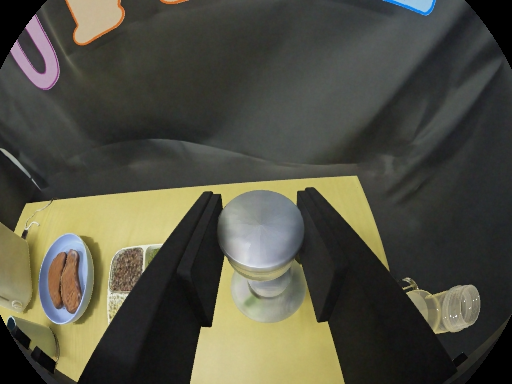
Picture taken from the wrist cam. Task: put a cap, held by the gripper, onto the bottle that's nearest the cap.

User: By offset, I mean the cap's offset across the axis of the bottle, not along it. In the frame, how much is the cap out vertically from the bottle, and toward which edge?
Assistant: 2 mm, toward the top edge
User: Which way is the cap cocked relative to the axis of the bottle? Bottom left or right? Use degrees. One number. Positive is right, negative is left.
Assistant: -1
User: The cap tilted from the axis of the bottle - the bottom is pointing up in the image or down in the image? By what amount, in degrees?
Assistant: Up, 1°
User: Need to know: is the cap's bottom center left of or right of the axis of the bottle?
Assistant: Left
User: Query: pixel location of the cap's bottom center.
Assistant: (261, 247)
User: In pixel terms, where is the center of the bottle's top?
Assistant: (269, 270)
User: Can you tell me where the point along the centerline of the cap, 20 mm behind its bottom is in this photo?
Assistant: (260, 227)
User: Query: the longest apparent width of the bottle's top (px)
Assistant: 48 px
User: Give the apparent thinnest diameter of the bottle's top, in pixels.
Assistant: 45 px
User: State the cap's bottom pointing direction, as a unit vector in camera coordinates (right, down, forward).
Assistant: [0.03, 0.58, 0.82]
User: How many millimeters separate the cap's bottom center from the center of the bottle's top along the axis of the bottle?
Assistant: Unclear from nearly end-on: probably 29 to 41 mm. A side view would help.
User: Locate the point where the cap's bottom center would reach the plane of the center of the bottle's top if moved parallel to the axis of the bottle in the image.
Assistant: (262, 267)
